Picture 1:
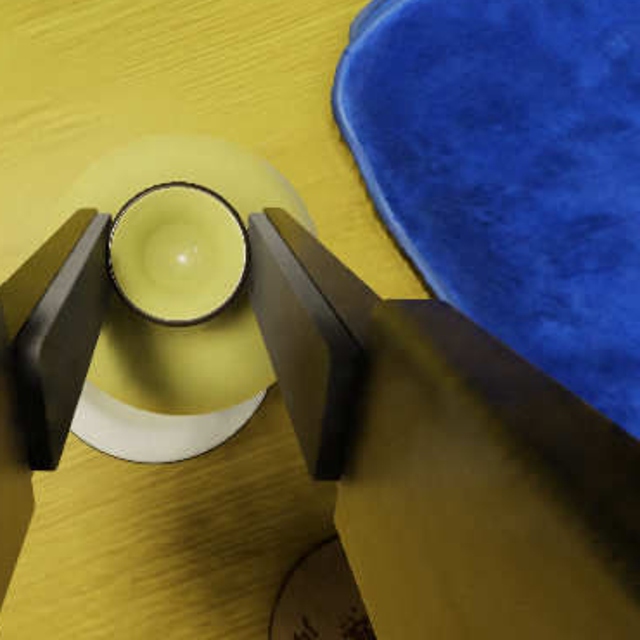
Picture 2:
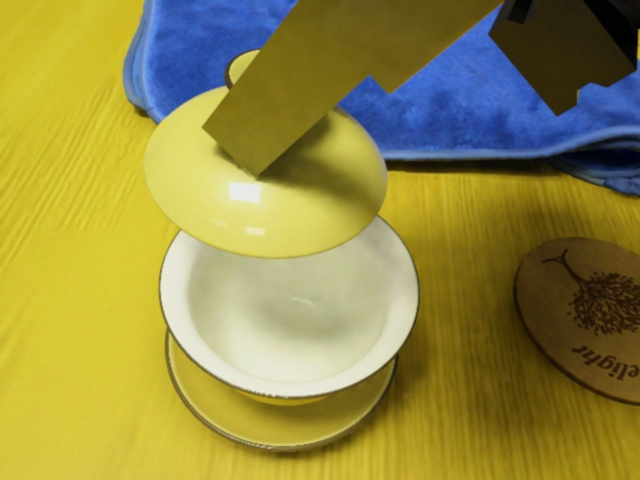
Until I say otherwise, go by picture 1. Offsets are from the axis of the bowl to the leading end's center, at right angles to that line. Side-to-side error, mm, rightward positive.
10.2 mm
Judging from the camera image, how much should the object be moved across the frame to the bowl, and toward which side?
10.2 mm toward the left
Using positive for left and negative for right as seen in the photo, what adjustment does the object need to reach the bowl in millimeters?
+10.2 mm
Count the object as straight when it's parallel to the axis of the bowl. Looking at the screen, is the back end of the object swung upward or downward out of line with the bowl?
downward
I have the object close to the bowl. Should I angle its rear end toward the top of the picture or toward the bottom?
Top
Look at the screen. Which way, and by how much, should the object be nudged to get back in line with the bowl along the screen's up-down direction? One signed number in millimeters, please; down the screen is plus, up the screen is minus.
+15.1 mm
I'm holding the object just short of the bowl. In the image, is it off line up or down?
up
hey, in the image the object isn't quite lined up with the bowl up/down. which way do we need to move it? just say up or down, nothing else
down
